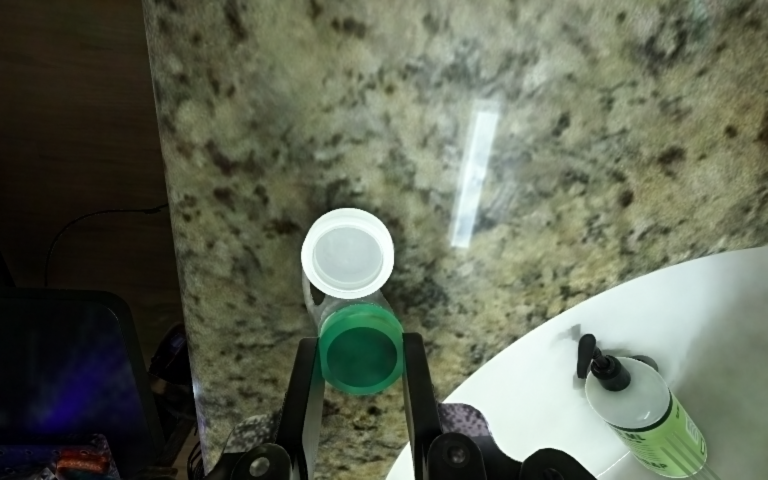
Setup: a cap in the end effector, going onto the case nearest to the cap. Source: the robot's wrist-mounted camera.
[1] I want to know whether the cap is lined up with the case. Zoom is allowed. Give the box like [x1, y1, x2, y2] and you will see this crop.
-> [290, 250, 440, 400]
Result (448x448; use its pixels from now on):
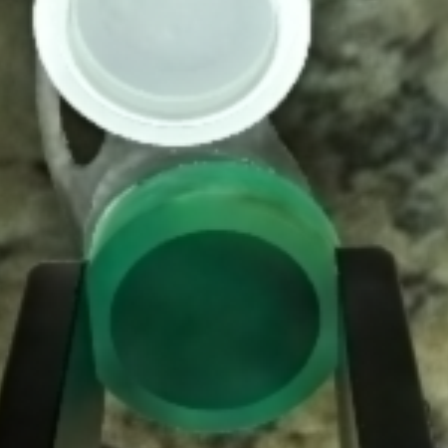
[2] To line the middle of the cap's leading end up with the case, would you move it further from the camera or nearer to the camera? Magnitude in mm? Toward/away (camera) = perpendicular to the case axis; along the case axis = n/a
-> Further, 2 mm
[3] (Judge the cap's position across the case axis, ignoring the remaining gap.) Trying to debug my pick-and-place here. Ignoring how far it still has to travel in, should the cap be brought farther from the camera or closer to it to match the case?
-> Farther
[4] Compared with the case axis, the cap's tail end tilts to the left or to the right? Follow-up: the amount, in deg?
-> Right, 1°
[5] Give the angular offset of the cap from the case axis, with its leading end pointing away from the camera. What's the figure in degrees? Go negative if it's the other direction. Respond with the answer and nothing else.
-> 7
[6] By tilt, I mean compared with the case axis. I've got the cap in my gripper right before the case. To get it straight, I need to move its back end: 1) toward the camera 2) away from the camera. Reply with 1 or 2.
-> 2
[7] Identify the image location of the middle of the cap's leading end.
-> (216, 275)
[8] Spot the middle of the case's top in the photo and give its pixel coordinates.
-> (189, 254)
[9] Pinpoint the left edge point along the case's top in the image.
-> (81, 250)
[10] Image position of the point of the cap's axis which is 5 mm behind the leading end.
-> (215, 300)
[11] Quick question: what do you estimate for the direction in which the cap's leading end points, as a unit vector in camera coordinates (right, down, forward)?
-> [-0.06, -0.28, 0.96]
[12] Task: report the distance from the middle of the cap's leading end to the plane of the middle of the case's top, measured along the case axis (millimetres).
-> 6 mm
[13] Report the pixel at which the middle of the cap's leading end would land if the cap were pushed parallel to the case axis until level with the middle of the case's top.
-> (217, 244)
